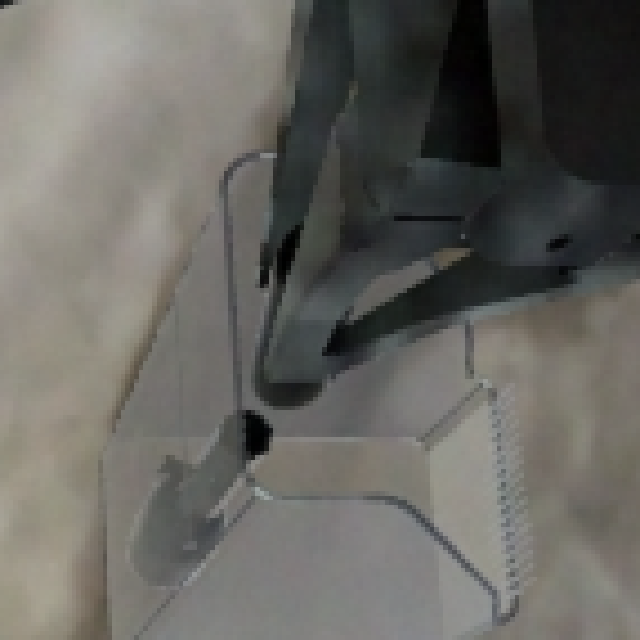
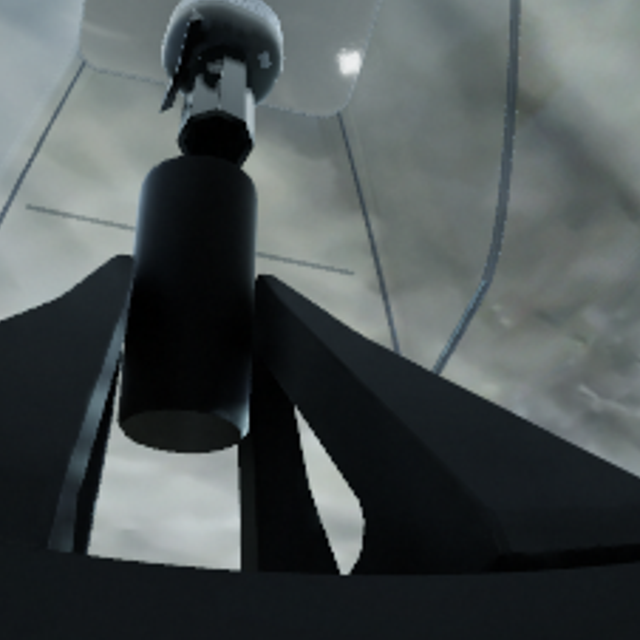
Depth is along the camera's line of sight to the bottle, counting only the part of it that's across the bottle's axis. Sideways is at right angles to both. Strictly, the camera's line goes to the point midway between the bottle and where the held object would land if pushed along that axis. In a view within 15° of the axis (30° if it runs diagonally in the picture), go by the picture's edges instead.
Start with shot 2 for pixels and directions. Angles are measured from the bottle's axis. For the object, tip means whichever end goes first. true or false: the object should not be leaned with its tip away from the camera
false
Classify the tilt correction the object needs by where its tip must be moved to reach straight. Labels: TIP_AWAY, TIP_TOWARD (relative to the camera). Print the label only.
TIP_AWAY
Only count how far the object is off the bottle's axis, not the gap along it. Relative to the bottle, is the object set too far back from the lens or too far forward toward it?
Too far forward toward the lens, 2.4 mm.
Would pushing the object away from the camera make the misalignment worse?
No
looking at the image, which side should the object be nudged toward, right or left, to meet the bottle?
right
